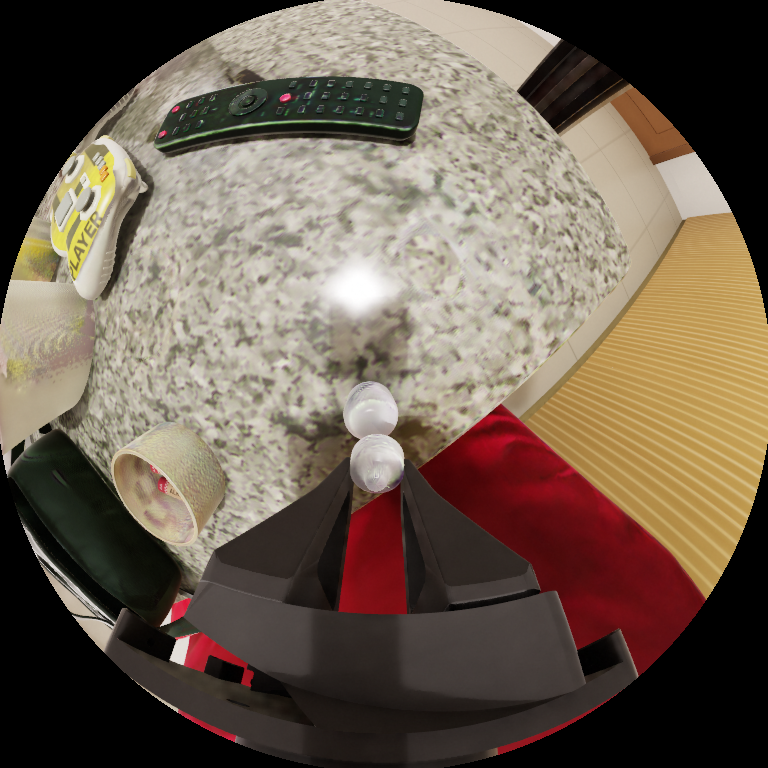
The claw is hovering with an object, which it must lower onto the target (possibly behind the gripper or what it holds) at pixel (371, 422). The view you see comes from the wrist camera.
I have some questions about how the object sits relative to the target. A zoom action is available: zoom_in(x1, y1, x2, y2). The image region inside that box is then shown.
zoom_in(310, 360, 450, 500)
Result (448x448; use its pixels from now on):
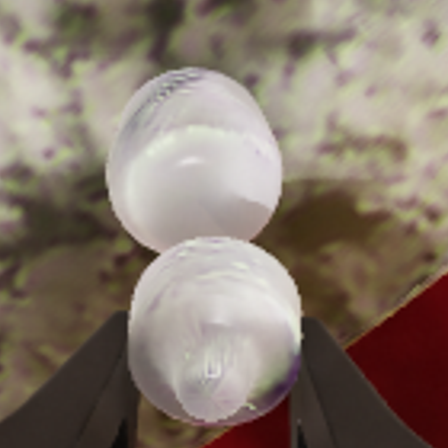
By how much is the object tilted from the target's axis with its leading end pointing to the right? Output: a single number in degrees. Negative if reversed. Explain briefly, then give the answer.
Leading end at (216, 308)
20 mm back along its center line: (211, 392)
If it were straight, that would be at (225, 393)
The difference has a component of 13.9 px to the left
At about 8.64 px/mm, that's 13.9 / 8.64 = 1.6 mm
Its back end leans asin(1.6 / 20) = 5° that way, so its leading end points to the right
Answer: 5
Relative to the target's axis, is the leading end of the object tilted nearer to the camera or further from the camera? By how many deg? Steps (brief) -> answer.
Leading end at (216, 308)
20 mm back along its center line: (211, 392)
If it were straight, that would be at (225, 393)
The difference has a component of 1.5 px nearer to the camera
At about 6.85 px/mm, that's 1.5 / 6.85 = 0.2 mm
Its back end leans asin(0.2 / 20) = 1° that way, so its leading end points further from the camera
Answer: 1 degree further
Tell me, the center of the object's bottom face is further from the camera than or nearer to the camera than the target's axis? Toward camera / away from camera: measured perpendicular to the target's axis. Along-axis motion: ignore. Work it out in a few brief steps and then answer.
Leading end at (216, 308), target at (196, 198)
Gap along the axis ≈ 22.5 mm
Pushed straight on, it lands at (210, 238)
Its miss has a component of 41.0 px further from the camera
Scale that way ≈ 5.72 px/mm
Offset = 41.0 / 5.72 = 7.2 mm
Answer: further
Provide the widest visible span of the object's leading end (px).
167
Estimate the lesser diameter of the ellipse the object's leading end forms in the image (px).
143
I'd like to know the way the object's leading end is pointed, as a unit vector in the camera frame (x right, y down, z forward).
[0.01, -0.25, 0.97]
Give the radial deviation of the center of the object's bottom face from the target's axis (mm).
7.4
